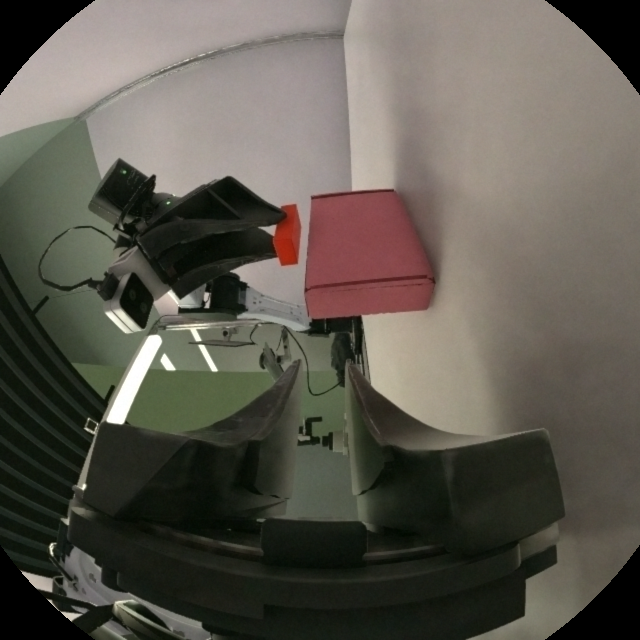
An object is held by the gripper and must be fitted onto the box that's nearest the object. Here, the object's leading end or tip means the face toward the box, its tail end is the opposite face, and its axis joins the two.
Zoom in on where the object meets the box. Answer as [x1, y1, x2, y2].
[160, 80, 390, 310]
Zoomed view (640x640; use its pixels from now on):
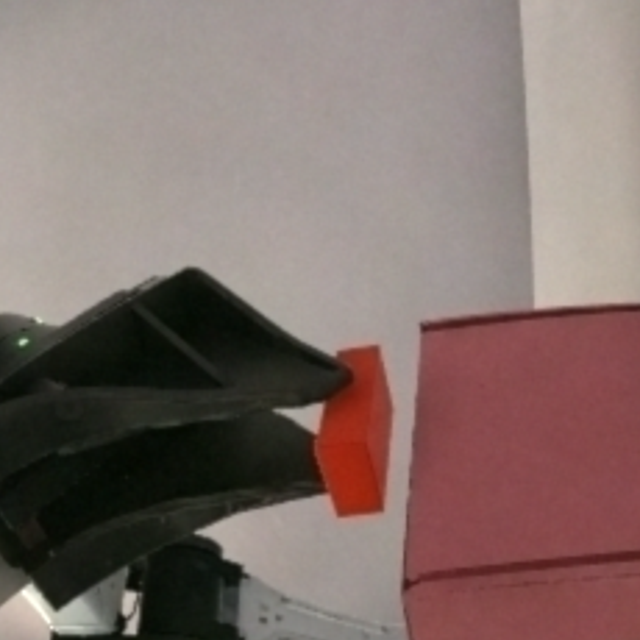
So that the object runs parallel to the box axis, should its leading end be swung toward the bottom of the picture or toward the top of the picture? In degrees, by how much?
Down, 3°
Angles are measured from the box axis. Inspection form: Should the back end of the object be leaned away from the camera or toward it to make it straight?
The back end should be leaned 2° toward the camera.
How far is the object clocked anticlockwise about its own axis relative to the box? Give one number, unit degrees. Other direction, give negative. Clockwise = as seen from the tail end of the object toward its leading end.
0
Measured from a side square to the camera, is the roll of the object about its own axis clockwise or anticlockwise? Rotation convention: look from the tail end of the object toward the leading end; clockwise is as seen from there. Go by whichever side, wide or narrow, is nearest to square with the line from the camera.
Clockwise
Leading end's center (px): [381, 423]
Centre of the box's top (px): [416, 464]
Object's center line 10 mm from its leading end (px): [347, 427]
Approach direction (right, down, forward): [1.00, -0.04, -0.06]
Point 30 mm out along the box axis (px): [314, 472]
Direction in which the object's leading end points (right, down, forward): [0.99, -0.08, -0.11]
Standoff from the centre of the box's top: 8.7 mm
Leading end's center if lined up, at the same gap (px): [386, 466]
